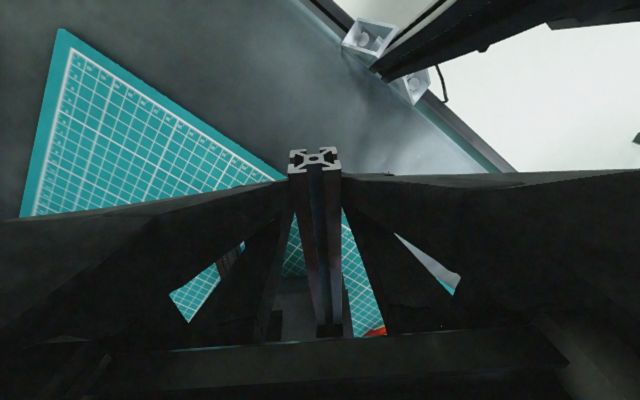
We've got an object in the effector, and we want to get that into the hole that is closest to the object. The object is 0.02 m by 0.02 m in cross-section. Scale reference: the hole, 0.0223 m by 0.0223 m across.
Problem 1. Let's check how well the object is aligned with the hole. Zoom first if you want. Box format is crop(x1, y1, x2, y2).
crop(270, 260, 370, 360)
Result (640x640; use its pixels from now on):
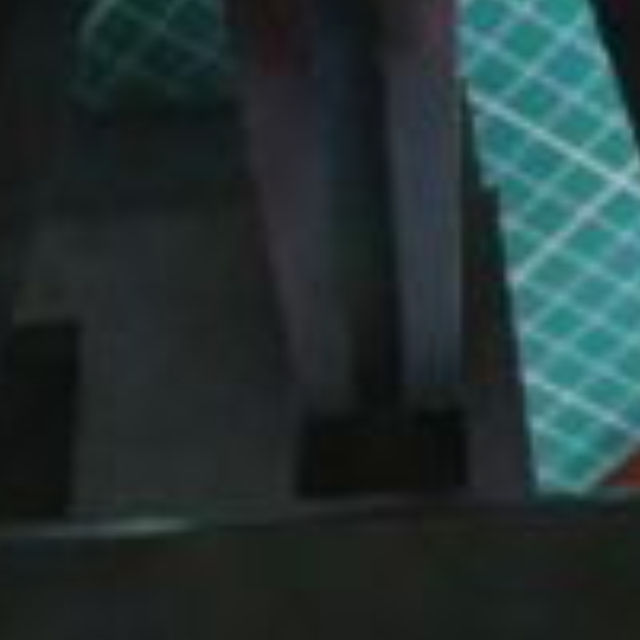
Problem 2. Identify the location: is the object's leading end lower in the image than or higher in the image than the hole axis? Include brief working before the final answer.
Leading end at (374, 328), hole at (376, 392)
Gap along the axis ≈ 4.6 mm
Pushed straight in, it lands at (375, 336)
Its miss has a component of 55.5 px toward the top of the picture
Scale that way ≈ 8.64 px/mm
Offset = 55.5 / 8.64 = 6.4 mm
=> higher
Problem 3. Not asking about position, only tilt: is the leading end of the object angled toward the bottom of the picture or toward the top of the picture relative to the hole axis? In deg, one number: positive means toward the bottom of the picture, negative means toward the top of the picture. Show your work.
Leading end at (374, 328)
50 mm back along its center line: (354, 121)
If it were straight, that would be at (355, 206)
The difference has a component of 87.8 px toward the top of the picture
At about 9.93 px/mm, that's 87.8 / 9.93 = 8.8 mm
Its tail end leans asin(8.8 / 50) = 10° that way, so its leading end points toward the bottom of the picture
=> 10
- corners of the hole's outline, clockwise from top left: (287, 304), (451, 291), (472, 488), (293, 501)
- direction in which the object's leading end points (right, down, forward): [0.07, 0.78, 0.62]
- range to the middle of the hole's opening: 19.5 cm
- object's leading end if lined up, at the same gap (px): (374, 384)
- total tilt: 10°
